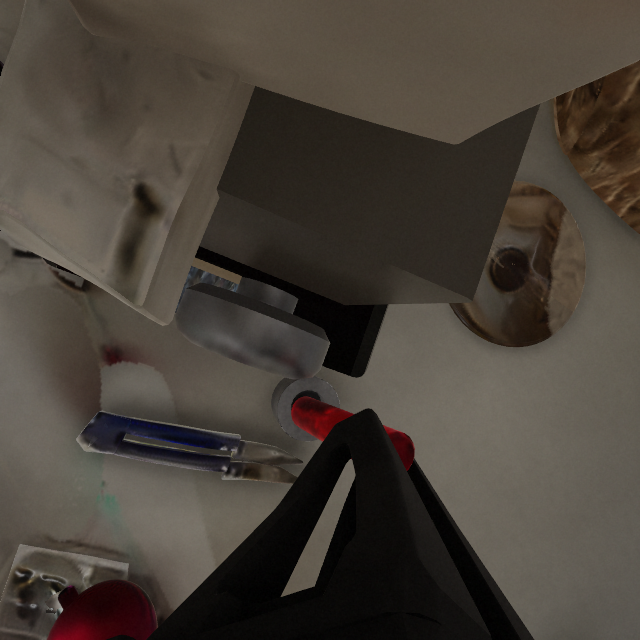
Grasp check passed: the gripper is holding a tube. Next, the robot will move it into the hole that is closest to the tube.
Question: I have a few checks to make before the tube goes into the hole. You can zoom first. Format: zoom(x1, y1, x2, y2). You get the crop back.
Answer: zoom(240, 350, 360, 470)
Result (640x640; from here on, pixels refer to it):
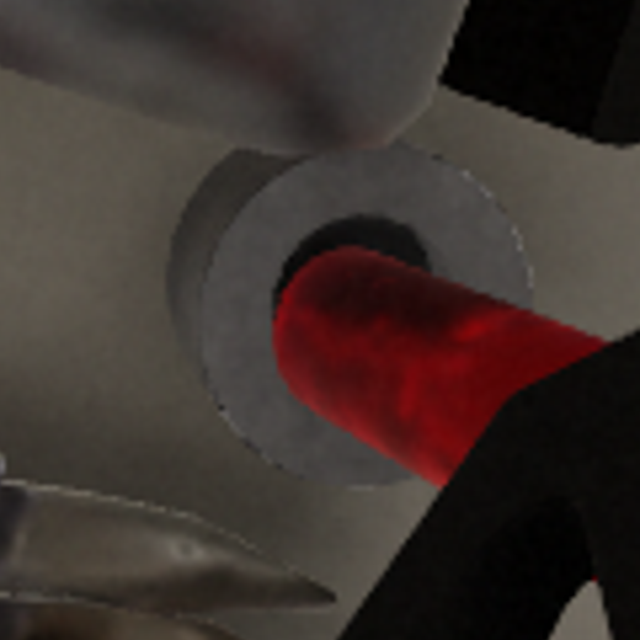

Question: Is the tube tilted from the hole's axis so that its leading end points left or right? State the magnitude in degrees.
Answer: left, 10.8°

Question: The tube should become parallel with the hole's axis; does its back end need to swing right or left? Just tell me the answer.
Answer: left

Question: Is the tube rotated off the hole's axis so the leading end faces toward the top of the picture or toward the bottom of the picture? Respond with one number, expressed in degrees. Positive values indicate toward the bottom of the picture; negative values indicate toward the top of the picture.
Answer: 0.8

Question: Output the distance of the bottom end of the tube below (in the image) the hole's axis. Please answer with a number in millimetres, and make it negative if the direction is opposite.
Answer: -4.7

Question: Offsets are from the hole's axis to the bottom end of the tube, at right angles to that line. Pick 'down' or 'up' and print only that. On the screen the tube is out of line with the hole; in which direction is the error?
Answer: up
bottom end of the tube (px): [346, 332]
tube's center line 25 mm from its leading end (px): [487, 395]
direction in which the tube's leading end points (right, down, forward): [-0.41, 0.02, 0.91]
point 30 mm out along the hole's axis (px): [449, 389]
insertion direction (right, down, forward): [-0.23, 0.00, 0.97]
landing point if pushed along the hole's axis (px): [279, 267]
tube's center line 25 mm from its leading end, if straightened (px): [420, 405]
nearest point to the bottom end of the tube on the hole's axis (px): [448, 388]
